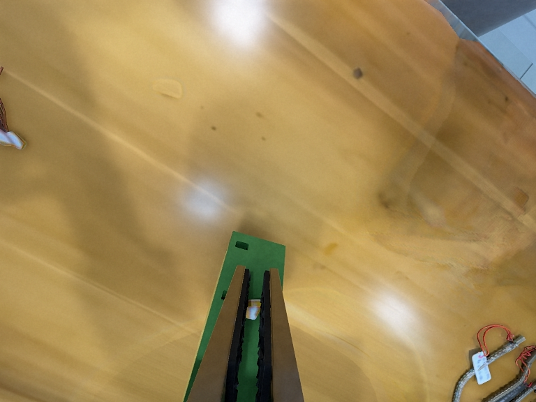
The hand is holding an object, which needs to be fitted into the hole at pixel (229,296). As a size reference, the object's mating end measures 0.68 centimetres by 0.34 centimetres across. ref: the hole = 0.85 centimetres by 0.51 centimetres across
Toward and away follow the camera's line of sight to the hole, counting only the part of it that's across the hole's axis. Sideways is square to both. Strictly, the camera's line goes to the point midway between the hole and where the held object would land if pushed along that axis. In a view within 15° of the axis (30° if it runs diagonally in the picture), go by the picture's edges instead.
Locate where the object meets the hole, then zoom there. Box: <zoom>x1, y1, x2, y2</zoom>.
<zoom>190, 260, 300, 370</zoom>
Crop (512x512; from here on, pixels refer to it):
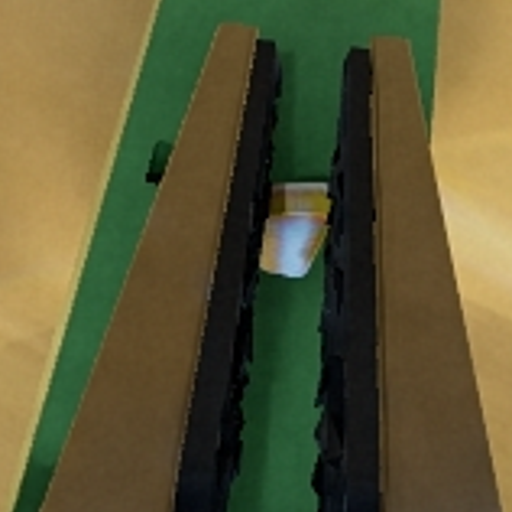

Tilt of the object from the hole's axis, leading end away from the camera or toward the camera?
toward

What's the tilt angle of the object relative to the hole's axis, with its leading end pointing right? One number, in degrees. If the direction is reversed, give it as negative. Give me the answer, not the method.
8

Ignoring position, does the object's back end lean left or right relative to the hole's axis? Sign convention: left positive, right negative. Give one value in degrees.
8

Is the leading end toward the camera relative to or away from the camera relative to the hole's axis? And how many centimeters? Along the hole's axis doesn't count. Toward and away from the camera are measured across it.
0.40 cm toward

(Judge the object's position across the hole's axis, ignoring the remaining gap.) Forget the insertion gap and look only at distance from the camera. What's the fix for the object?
Move it away from the camera.
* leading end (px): [282, 265]
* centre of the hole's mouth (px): [185, 169]
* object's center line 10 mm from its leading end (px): [296, 220]
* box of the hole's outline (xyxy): [144, 139, 225, 199]
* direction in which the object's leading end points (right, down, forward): [-0.19, 0.77, 0.61]
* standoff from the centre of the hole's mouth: 0.23 cm
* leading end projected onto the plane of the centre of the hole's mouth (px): [277, 272]
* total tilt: 9°
